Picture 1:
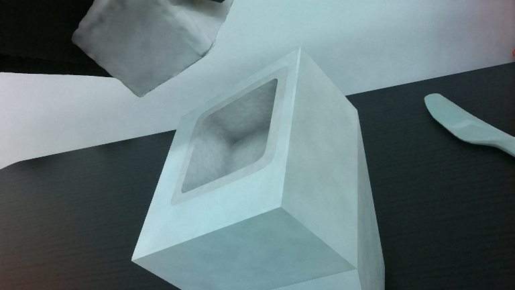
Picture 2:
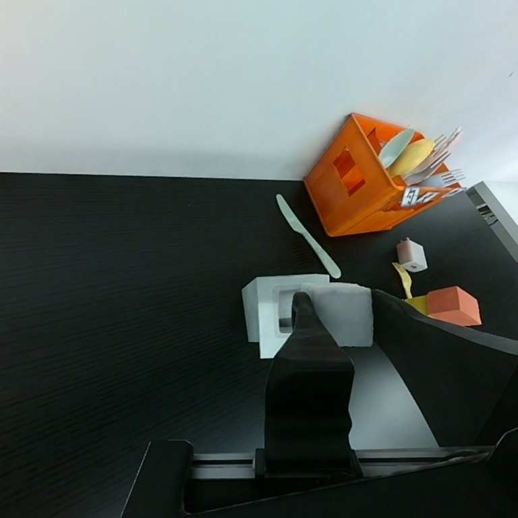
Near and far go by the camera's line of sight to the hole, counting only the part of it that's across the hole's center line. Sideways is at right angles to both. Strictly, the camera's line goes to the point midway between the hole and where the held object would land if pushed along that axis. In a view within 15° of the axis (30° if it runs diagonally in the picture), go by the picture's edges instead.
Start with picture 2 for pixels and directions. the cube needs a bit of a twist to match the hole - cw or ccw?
ccw
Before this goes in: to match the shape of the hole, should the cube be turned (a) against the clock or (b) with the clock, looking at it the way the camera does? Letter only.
a
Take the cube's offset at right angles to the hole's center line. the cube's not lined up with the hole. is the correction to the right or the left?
to the left
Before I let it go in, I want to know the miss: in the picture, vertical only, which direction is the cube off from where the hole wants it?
Up
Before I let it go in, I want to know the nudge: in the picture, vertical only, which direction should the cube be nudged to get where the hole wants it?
Down
